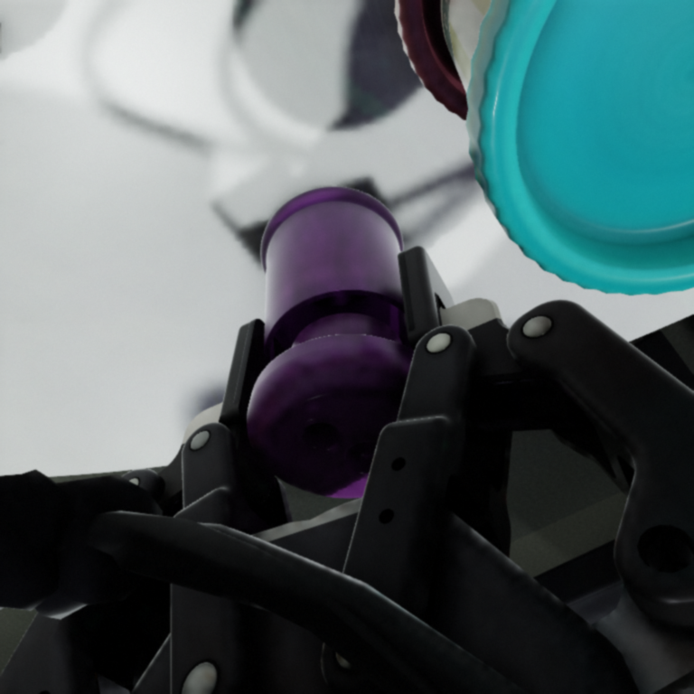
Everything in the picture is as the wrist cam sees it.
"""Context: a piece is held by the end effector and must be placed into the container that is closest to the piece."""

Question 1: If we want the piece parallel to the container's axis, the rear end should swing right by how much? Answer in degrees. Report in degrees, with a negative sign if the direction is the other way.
+4
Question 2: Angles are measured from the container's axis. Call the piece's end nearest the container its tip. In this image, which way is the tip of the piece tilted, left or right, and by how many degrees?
Right, 4 degrees
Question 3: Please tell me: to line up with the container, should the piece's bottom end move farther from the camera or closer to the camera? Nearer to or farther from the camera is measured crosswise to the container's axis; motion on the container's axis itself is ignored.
Farther
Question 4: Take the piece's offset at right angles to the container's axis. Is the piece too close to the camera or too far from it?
Too close
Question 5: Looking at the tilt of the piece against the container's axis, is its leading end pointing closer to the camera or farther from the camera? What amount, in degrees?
0 deg
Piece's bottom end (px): (347, 358)
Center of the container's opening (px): (345, 357)
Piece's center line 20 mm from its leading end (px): (348, 415)
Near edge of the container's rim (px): (337, 295)
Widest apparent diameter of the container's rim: 151 px
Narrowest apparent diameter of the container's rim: 113 px
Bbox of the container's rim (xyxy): [270, 295, 420, 409]
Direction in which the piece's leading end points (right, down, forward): [-0.02, -0.65, 0.76]
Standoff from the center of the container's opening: 3.1 mm
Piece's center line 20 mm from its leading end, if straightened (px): (354, 415)
